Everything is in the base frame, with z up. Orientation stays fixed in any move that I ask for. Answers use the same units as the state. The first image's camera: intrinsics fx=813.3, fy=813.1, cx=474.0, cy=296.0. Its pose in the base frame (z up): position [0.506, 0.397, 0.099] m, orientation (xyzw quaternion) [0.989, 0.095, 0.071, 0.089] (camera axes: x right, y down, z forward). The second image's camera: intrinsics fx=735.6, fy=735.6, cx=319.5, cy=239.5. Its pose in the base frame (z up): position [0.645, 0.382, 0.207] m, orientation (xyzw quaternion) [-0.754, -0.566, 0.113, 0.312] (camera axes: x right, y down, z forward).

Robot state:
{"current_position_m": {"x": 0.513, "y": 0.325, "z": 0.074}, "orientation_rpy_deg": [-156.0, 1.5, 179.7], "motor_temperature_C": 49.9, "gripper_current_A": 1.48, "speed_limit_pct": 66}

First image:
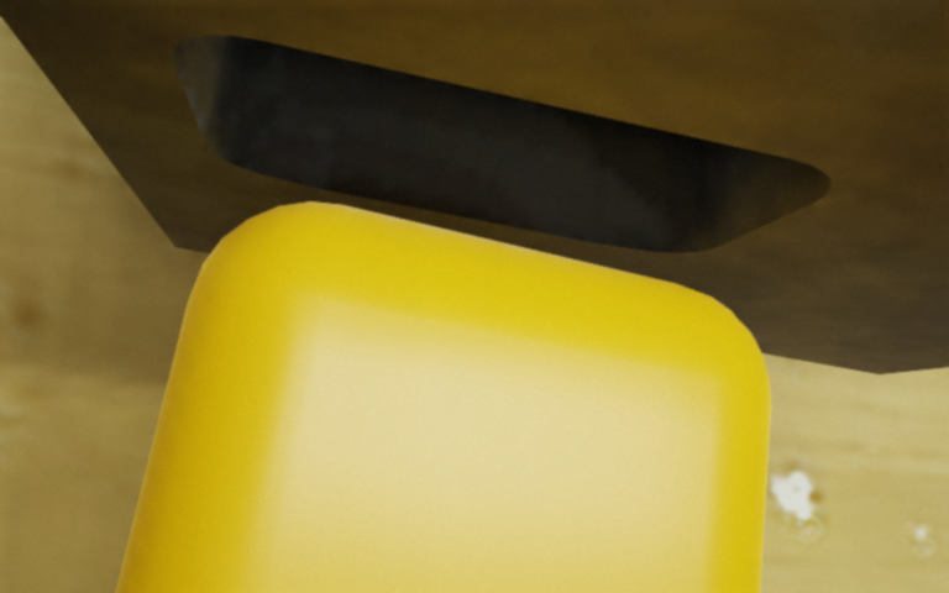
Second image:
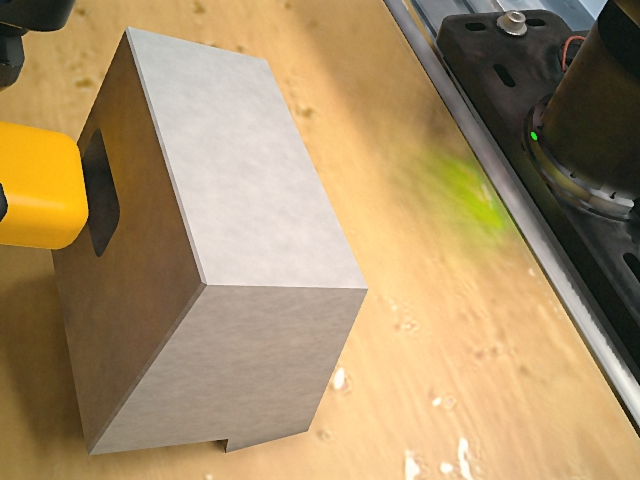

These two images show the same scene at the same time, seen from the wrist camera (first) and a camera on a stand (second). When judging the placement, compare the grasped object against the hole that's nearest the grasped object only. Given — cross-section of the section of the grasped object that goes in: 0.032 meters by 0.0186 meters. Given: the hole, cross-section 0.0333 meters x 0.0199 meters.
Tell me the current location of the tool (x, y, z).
{"x": 0.513, "y": 0.325, "z": 0.074}
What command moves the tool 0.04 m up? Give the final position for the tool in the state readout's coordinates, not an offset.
{"x": 0.513, "y": 0.325, "z": 0.114}
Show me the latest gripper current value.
1.48 A
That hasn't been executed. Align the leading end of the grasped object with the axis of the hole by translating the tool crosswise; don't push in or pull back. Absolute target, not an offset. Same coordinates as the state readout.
{"x": 0.512, "y": 0.325, "z": 0.074}
